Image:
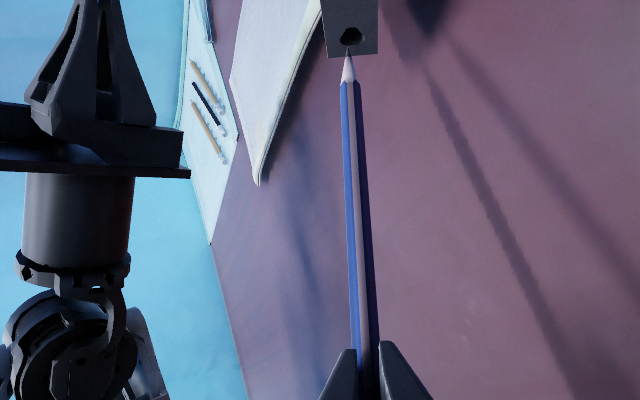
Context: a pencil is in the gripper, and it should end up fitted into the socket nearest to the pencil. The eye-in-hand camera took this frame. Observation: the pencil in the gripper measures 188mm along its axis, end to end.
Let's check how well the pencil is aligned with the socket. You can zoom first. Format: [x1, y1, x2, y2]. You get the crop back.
[300, 0, 430, 130]
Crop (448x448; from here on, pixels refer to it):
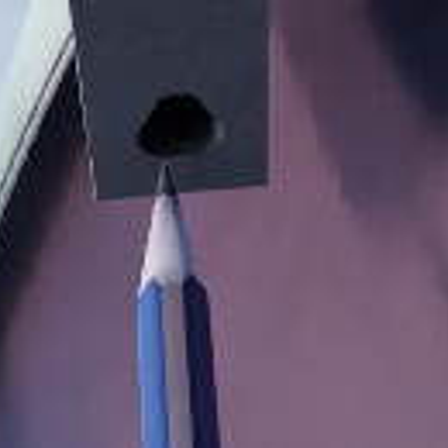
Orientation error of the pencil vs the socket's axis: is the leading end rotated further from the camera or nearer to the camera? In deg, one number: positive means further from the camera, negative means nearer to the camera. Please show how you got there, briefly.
Leading end at x=164, y=163
30 mm back along its center line: x=177, y=381
If it were straight, that would be at x=175, y=397
The difference has a component of 14.6 px nearer to the camera
At about 6.15 px/mm, that's 14.6 / 6.15 = 2.4 mm
Its back end leans asin(2.4 / 30) = 5° that way, so its leading end points further from the camera
Final answer: 5
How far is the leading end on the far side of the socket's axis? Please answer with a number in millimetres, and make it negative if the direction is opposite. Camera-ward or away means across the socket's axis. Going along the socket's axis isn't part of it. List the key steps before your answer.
Leading end at x=164, y=163, socket at x=179, y=129
Gap along the axis ≈ 2.3 mm
Pushed straight in, it lands at x=163, y=146
Its miss has a component of 16.7 px further from the camera
Scale that way ≈ 6.97 px/mm
Offset = 16.7 / 6.97 = 2.4 mm
Final answer: 2.4
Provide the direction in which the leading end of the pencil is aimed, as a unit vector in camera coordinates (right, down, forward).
[-0.01, -0.86, 0.50]
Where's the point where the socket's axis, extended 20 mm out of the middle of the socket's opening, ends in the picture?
x=187, y=280
